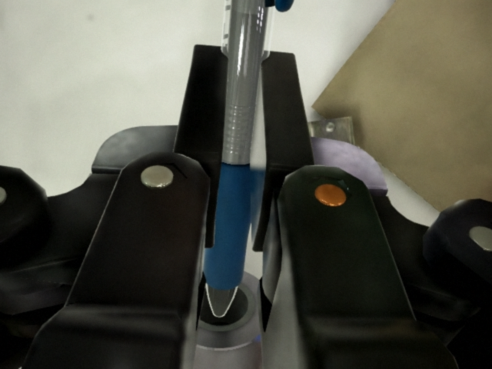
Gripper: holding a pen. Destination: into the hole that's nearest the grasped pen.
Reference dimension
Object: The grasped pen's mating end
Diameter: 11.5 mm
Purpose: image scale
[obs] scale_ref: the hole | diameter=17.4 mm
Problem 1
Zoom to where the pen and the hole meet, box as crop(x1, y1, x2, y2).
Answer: crop(130, 169, 330, 369)
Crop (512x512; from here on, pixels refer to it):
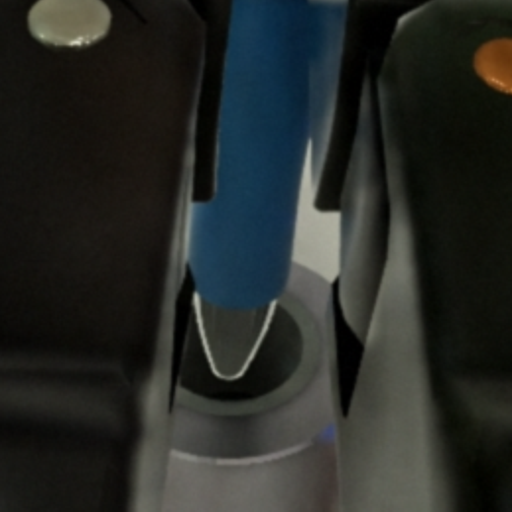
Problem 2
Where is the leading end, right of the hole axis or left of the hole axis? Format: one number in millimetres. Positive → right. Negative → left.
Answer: -0.3
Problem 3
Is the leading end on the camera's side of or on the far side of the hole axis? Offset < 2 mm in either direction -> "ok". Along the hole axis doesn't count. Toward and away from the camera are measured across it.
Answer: camera's side
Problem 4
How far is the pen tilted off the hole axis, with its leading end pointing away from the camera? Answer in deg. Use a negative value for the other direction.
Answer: 2
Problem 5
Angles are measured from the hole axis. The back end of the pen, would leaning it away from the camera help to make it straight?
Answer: Yes
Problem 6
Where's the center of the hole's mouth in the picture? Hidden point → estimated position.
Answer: (231, 343)
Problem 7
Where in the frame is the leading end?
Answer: (228, 366)
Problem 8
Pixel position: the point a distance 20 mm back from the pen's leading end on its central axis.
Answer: (241, 241)
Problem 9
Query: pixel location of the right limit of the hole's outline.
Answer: (303, 343)
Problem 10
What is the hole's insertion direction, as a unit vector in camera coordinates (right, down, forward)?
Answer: [-0.05, 0.85, 0.52]
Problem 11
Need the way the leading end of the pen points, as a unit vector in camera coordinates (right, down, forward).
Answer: [-0.11, 0.83, 0.55]
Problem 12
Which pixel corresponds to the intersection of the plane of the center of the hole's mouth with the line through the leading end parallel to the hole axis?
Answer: (228, 368)
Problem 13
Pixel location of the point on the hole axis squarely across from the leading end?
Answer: (231, 340)
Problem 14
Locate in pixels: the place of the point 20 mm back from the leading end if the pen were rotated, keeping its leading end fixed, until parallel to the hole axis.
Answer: (231, 237)
